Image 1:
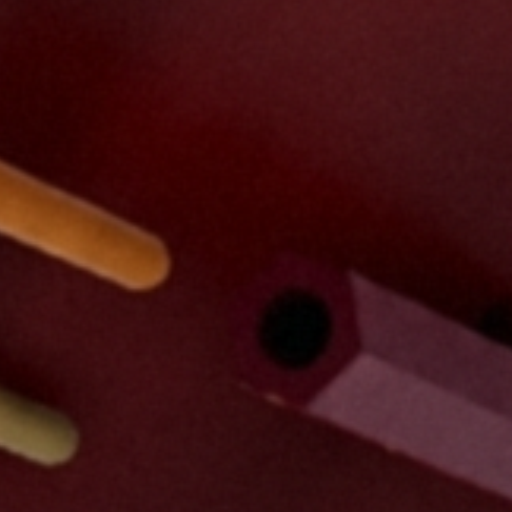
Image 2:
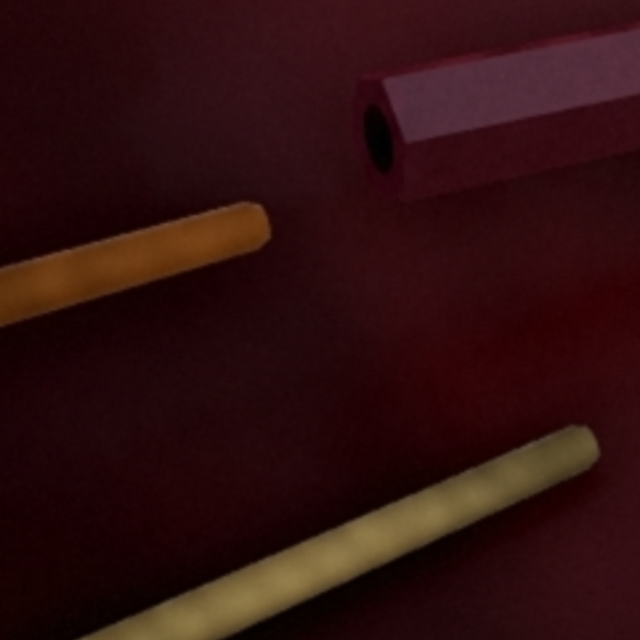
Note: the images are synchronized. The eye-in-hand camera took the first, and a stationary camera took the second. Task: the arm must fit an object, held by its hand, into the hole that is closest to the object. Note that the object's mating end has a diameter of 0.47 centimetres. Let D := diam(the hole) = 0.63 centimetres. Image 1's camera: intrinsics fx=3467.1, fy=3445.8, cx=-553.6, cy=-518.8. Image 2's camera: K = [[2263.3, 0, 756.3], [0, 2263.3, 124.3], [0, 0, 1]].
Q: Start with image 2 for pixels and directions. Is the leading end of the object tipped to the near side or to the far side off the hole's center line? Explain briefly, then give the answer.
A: If it were straight, the object would be seen about 72° from end-on
It's seen about 76° from end-on
Its tail end leans 76 - 72 = 4° to the far side, so its leading end points to the near side
Final answer: near side
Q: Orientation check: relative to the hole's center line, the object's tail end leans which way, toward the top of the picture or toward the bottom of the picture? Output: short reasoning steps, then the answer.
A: Leading end at (264, 221)
20 mm back along its center line: (34, 287)
If it were straight, that would be at (34, 273)
The difference has a component of 14.3 px toward the bottom of the picture
At about 12.05 px/mm, that's 14.3 / 12.05 = 1.2 mm
Its tail end leans asin(1.2 / 20) = 3° that way, so its leading end points toward the top of the picture
Final answer: down
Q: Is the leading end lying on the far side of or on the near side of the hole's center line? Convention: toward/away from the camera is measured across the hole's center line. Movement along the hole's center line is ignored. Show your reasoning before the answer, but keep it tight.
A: Image 2: leading end at (264, 221), hole at (378, 139)
Image 1: leading end at (152, 266), hole at (294, 328)
Let g be the gap along the axis, d the offset away from image 2's camera, and s the offset downward in image 2
s ≈ 5.0 mm
In image 2 it looks 11.1 mm out along the axis: 0.93 g + 0.36 d = 11.1
In image 1 it looks 0.2 mm across the axis (down is positive): -0.74 d + 0.68 s = 0.2
Solving: g = 10.3 mm, d = 4.3 mm
Final answer: far side
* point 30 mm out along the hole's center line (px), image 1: (68, 225)
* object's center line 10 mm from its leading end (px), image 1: (69, 228)
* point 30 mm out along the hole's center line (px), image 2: (35, 210)
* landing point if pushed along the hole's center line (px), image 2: (373, 197)
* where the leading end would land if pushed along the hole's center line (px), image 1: (226, 299)
